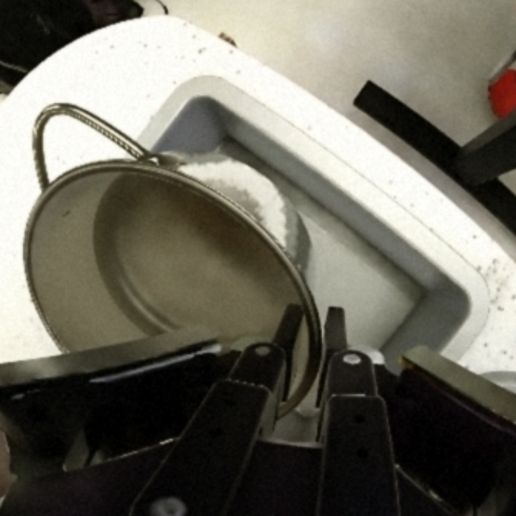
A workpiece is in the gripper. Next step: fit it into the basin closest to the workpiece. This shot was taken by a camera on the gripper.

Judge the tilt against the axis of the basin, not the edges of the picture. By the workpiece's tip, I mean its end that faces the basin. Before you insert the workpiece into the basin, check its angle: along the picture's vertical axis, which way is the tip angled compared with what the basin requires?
Up
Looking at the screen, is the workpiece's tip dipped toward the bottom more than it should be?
No
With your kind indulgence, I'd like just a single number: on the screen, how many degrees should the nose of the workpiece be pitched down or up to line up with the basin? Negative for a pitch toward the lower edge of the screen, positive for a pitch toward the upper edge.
-24°
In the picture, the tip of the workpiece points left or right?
right
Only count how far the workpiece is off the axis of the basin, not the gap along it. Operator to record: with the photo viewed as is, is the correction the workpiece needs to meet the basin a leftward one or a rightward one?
Rightward
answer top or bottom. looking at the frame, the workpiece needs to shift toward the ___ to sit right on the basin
bottom
